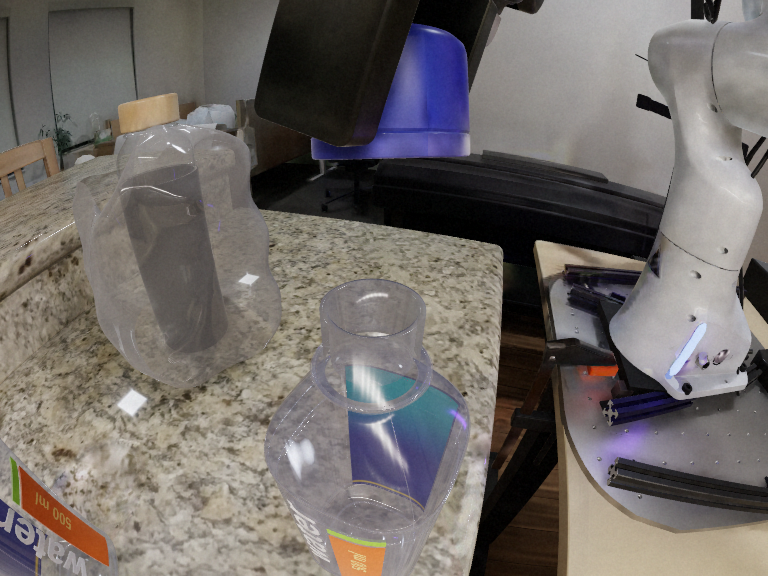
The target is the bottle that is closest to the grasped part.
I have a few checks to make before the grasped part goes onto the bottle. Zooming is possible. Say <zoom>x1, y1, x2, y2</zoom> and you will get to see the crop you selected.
<zoom>200, 50, 550, 400</zoom>
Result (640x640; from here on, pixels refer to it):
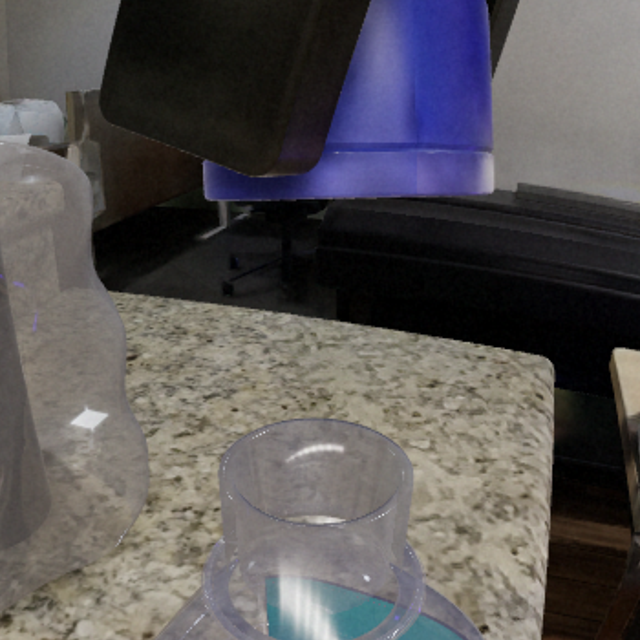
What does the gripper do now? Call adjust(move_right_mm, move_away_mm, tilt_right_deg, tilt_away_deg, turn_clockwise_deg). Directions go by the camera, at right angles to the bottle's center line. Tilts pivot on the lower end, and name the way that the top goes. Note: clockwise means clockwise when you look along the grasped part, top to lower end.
adjust(-2.7, -1.9, 4, -10, 0)
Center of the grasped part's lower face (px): [349, 192]
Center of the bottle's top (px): [316, 468]
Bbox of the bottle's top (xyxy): [217, 417, 413, 534]
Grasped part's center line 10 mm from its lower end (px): [346, 101]
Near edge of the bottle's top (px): [312, 534]
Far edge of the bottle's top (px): [319, 417]
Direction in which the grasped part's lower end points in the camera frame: [0.03, 0.92, 0.39]
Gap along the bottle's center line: 35 mm
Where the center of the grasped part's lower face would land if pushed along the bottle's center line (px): [337, 461]
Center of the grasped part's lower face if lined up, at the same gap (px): [323, 194]
